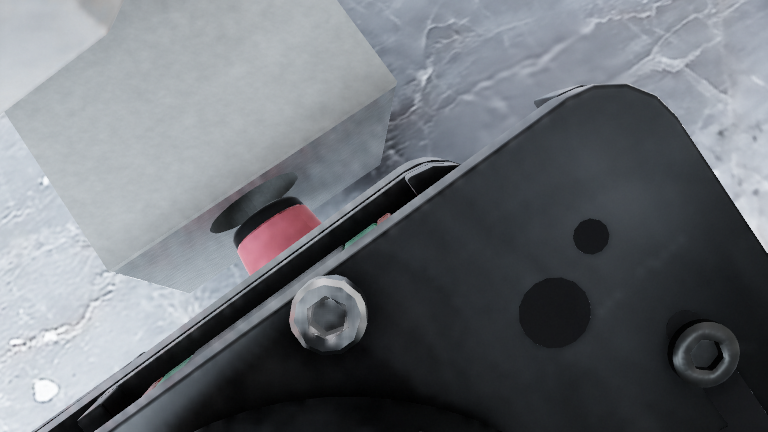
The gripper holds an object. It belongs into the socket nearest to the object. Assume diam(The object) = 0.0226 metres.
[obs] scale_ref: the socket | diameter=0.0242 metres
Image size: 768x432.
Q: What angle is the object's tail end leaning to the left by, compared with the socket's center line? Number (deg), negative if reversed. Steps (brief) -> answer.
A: Leading end at [261, 213]
10 mm back along its center line: [285, 247]
If it were straight, that would be at [285, 248]
The difference has a component of 0.4 px to the right
At about 4.3 px/mm, that's 0.4 / 4.3 = 0.1 mm
Its tail end leans asin(0.1 / 10) = 1° that way, so its leading end points to the left
Final answer: -1

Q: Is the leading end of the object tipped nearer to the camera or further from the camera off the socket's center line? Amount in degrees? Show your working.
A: If it were straight, the object would be seen about 77° from end-on
It's seen about 77° from end-on
Its tail end leans 77 - 77 = 0°
Final answer: 0°

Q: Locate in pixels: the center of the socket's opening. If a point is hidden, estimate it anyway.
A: [255, 203]

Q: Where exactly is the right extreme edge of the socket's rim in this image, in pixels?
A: [298, 174]

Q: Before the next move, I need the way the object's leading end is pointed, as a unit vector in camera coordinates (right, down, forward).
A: [-0.59, -0.80, 0.12]

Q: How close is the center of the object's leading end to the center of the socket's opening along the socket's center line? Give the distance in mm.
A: 2.5 mm

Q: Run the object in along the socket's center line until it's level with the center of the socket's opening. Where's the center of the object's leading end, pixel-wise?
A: [255, 205]
